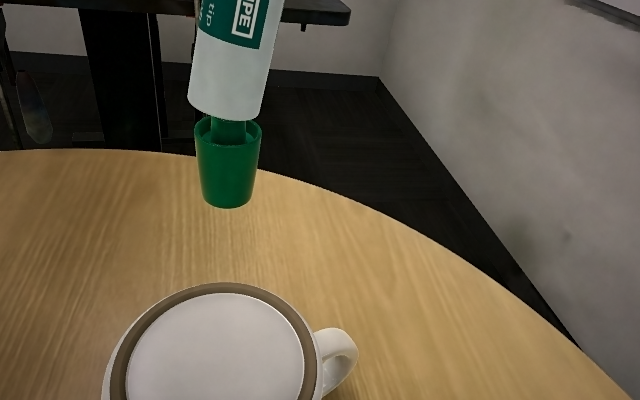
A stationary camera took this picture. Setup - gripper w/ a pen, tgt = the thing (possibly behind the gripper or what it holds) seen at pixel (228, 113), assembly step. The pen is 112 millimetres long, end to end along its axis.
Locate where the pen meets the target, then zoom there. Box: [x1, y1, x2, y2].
[70, 0, 290, 220]
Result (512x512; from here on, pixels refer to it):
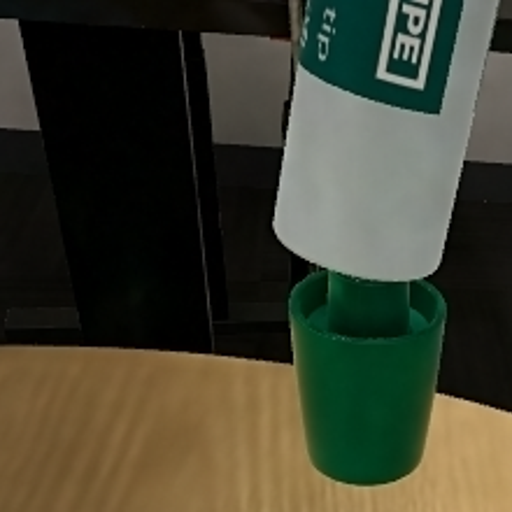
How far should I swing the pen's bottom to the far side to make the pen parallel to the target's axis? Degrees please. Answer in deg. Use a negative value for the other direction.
6
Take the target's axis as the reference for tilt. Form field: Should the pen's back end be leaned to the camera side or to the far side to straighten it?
The back end should be leaned 6° to the camera side.
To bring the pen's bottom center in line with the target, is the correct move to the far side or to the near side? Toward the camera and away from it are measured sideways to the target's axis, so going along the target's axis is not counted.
Far side
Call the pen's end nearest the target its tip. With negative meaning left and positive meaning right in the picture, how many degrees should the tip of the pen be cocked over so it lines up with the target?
9°
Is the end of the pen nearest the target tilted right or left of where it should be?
left
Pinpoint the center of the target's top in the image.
[369, 263]
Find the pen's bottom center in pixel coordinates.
[358, 246]
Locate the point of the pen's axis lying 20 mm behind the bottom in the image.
[393, 61]
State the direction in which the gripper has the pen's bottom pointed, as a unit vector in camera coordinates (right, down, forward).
[-0.29, 0.82, 0.50]
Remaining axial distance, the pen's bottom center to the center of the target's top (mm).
4.6 mm
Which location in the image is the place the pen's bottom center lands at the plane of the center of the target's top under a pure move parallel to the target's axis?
[357, 283]
